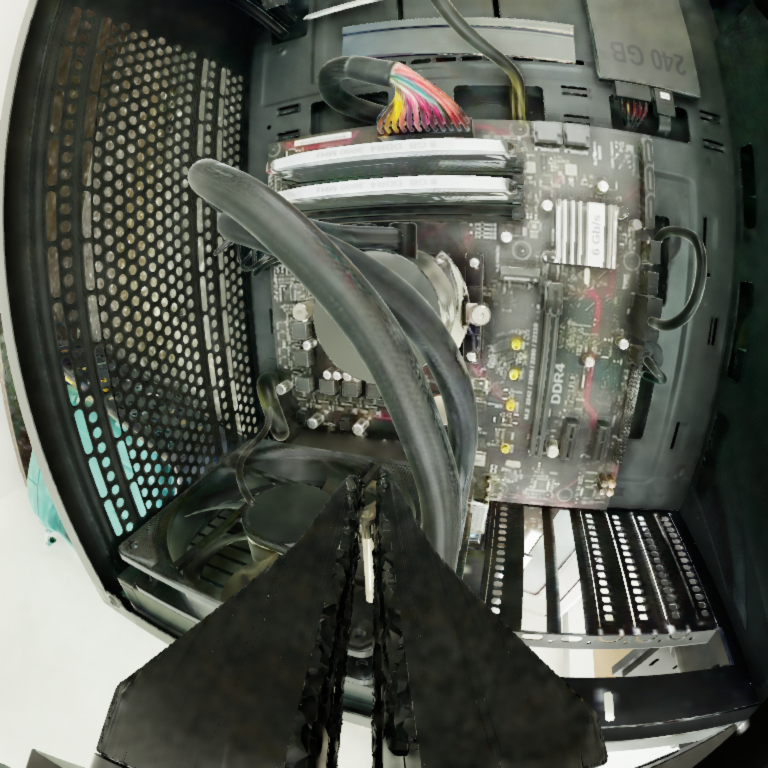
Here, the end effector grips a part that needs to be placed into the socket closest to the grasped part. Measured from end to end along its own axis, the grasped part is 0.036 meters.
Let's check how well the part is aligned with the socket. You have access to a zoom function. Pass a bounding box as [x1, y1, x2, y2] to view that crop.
[300, 520, 430, 650]
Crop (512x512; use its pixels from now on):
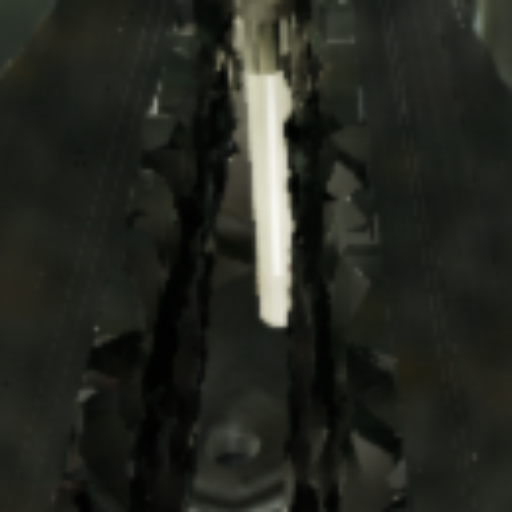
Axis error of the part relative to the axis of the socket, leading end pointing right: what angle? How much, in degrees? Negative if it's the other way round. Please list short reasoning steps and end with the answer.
Leading end at [281, 314]
30 mm back along its center line: [266, 43]
If it were straight, that would be at [269, 44]
The difference has a component of 2.1 px left
At about 14.37 px/mm, that's 2.1 / 14.37 = 0.1 mm
Its tail end leans asin(0.1 / 30) = 0° that way
Answer: 0
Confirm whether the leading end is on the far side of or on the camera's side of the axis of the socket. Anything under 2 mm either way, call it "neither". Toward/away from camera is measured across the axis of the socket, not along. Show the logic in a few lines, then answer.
Leading end at [281, 314], socket at [232, 446]
Gap along the axis ≈ 8.9 mm
Pushed straight in, it lands at [285, 377]
Its miss has a component of 65.1 px away from the camera
Scale that way ≈ 9.15 px/mm
Offset = 65.1 / 9.15 = 7.1 mm
Answer: Far side
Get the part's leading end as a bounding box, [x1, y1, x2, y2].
[260, 299, 303, 330]
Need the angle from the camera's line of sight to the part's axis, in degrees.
40°
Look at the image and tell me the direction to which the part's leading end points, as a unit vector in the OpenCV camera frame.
[0.02, 0.95, 0.32]
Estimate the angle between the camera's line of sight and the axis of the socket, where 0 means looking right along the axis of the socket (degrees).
35°
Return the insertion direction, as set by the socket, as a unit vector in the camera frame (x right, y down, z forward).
[0.01, 0.95, 0.32]
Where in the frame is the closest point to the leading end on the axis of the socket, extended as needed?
[226, 384]
